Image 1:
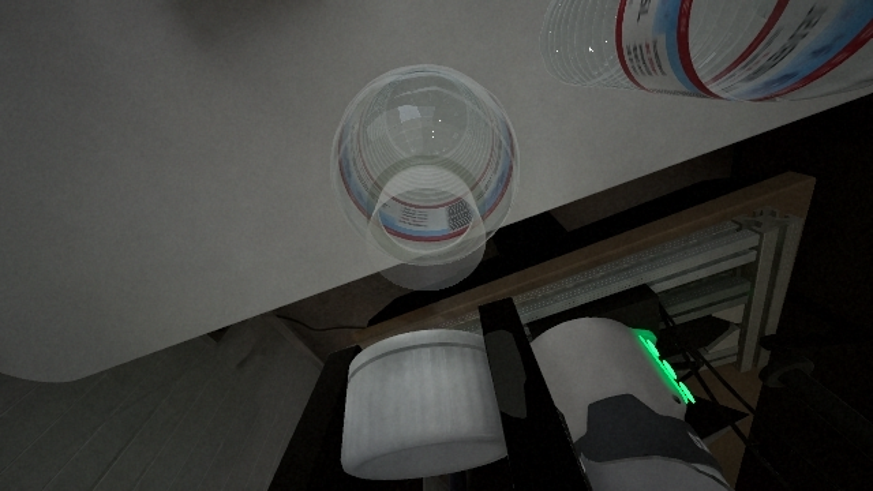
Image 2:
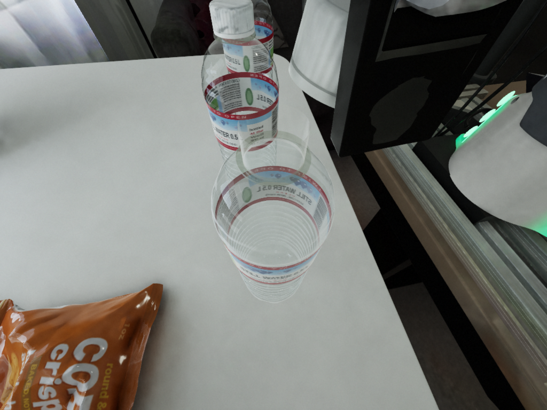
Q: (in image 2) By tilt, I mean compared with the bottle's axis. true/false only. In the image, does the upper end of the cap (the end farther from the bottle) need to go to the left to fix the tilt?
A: true
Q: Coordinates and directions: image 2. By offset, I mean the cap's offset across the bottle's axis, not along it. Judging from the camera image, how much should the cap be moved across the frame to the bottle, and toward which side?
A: 17.8 mm toward the left
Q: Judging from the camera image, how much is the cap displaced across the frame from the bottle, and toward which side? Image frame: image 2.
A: 17.8 mm toward the right
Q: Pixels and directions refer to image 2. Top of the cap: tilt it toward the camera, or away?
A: Toward
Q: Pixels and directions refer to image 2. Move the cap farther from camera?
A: Yes
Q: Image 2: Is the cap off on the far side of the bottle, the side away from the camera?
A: No
